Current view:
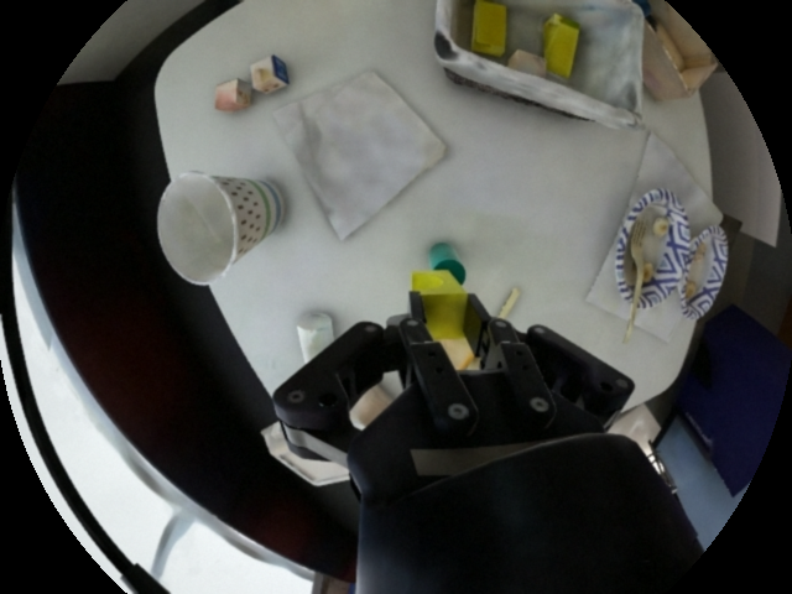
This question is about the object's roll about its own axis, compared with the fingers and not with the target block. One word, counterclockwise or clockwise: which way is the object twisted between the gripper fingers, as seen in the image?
counterclockwise

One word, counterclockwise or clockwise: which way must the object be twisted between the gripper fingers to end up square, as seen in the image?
clockwise

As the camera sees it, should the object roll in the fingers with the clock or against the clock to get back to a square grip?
with the clock

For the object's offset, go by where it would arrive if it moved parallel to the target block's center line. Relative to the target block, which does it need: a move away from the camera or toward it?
toward

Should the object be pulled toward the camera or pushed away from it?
pulled

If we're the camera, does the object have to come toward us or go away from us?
toward us

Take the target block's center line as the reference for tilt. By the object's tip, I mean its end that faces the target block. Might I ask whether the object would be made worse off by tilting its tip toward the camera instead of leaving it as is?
No

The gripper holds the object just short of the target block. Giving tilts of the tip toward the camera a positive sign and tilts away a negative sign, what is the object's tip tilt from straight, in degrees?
-5.0°

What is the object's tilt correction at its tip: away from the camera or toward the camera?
The tip needs 5.0° toward the camera.

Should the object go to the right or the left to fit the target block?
It should go to the right.

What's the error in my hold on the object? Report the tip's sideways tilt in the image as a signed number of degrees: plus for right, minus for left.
-5.1°
